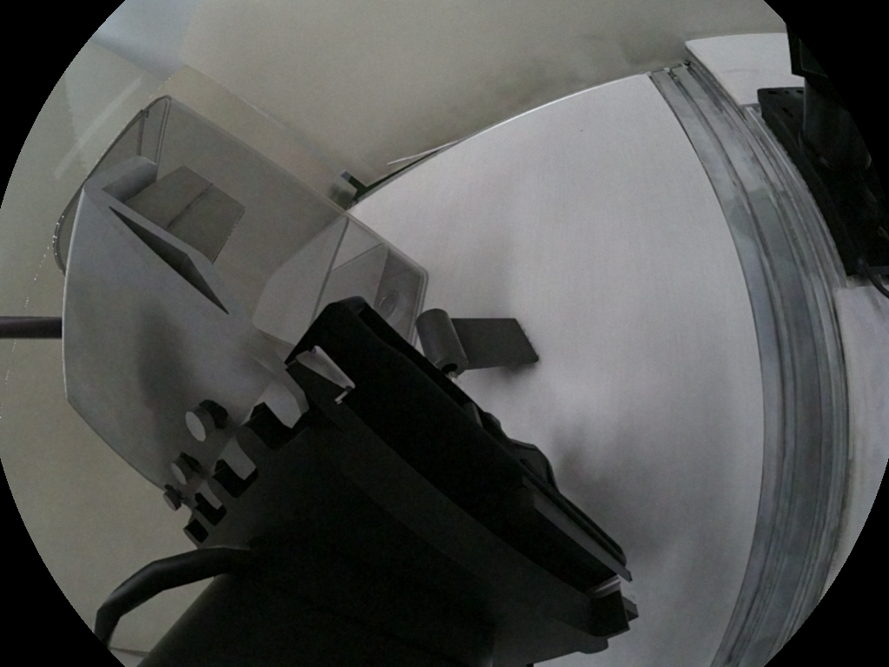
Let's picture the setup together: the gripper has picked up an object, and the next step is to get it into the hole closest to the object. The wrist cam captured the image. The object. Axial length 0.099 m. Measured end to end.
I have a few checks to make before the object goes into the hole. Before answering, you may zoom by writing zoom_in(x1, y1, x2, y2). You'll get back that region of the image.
zoom_in(400, 310, 500, 410)
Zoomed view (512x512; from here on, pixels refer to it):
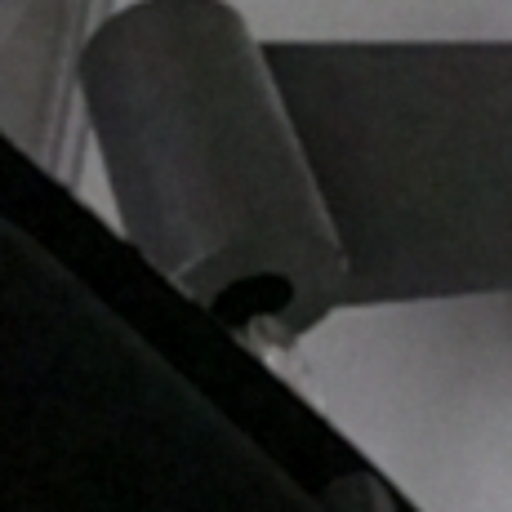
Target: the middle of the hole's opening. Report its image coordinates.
(251, 301)
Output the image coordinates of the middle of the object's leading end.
(260, 320)
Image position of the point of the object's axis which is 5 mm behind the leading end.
(272, 351)
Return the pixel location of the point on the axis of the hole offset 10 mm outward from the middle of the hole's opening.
(275, 367)
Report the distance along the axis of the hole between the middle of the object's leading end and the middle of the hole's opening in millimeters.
8.1 mm
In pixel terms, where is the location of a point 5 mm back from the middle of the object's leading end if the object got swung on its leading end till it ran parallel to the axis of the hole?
(272, 355)
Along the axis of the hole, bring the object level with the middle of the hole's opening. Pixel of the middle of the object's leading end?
(240, 266)
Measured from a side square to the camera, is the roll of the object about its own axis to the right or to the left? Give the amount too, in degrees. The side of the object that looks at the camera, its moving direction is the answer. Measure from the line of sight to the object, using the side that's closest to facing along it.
Can't tell exactly from this view: probably between 8 degrees right and 45 degrees right. I'd look again from closer, or from another side.
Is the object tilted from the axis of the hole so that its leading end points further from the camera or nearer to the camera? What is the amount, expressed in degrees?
7 degrees further
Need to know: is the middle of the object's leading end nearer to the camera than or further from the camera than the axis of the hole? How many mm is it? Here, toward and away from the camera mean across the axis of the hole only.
7.7 mm nearer
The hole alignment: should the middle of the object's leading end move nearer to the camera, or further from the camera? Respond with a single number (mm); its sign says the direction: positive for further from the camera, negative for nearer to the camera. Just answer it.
7.7
